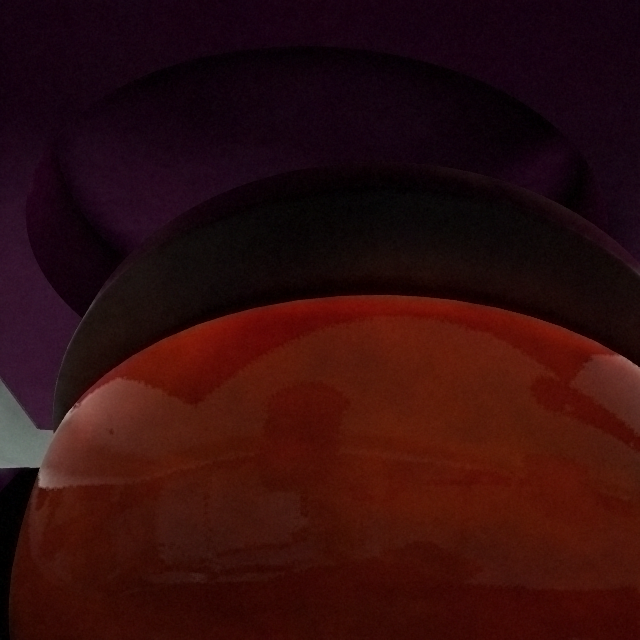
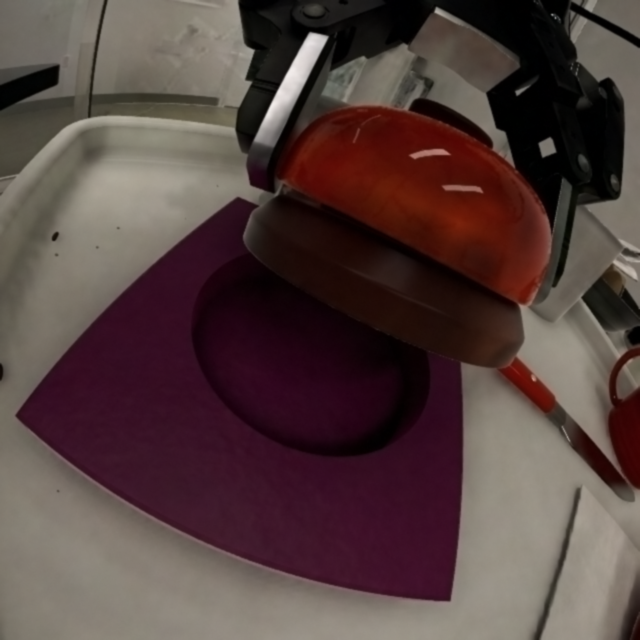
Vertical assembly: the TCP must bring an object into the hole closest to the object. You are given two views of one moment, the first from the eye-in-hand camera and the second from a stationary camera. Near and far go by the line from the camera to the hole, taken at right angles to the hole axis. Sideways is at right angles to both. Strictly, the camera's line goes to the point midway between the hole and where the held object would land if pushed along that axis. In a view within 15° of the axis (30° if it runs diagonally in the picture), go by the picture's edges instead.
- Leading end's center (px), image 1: [371, 444]
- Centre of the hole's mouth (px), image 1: [315, 281]
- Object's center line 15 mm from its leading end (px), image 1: [371, 550]
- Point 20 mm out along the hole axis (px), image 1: [310, 416]
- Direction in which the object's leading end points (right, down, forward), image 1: [0.06, -0.58, 0.81]
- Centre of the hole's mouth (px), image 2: [323, 330]
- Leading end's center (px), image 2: [383, 285]
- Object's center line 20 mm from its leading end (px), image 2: [416, 212]
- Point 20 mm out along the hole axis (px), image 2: [351, 281]
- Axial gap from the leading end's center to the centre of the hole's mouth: 23 mm
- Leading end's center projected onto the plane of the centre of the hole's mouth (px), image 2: [346, 341]
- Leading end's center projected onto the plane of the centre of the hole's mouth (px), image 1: [369, 284]
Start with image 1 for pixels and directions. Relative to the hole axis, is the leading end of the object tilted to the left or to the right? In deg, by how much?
1° right
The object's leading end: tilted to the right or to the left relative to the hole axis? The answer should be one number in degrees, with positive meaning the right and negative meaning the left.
1
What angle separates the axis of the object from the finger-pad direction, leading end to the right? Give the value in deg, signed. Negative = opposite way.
0
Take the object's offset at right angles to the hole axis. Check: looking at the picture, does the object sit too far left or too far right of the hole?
Too far right
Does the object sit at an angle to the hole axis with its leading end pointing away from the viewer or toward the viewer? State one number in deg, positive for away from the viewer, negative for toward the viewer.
24
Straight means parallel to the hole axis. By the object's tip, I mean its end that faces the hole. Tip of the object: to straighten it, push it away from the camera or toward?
Toward
